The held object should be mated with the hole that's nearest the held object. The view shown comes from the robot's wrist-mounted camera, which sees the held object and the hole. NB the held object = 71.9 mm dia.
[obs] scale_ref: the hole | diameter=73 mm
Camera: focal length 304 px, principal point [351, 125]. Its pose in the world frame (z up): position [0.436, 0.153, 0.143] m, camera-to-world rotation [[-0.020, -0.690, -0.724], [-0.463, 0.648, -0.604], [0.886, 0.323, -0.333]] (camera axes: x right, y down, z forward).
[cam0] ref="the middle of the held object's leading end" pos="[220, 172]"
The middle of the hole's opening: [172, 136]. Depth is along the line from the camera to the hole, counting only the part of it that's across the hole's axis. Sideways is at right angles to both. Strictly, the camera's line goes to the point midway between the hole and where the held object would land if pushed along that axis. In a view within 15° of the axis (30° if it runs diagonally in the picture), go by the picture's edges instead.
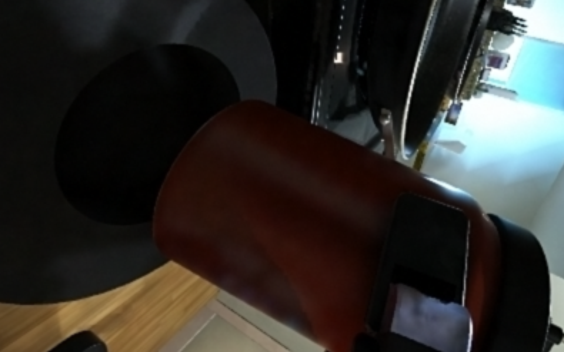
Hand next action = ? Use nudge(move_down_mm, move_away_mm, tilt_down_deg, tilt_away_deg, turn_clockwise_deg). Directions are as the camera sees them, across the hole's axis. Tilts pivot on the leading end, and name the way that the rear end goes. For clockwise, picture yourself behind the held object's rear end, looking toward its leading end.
nudge(-4.3, -19.4, 0, -11, 0)
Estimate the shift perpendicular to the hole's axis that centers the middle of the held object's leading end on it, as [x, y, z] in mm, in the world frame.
[19.6, 3.1, 0.0]
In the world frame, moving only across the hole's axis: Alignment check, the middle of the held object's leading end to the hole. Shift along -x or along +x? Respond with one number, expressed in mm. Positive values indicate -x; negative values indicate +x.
-20
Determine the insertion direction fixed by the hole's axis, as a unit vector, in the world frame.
[0.00, 0.00, -1.00]
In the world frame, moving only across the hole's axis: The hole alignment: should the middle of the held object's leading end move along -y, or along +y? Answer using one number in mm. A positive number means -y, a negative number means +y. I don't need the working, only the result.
-3
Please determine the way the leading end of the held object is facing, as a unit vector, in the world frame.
[0.19, 0.07, -0.98]
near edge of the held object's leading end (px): [176, 152]
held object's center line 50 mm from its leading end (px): [322, 224]
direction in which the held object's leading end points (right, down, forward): [-0.90, -0.40, 0.15]
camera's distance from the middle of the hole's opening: 13.9 cm
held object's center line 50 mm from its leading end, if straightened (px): [318, 221]
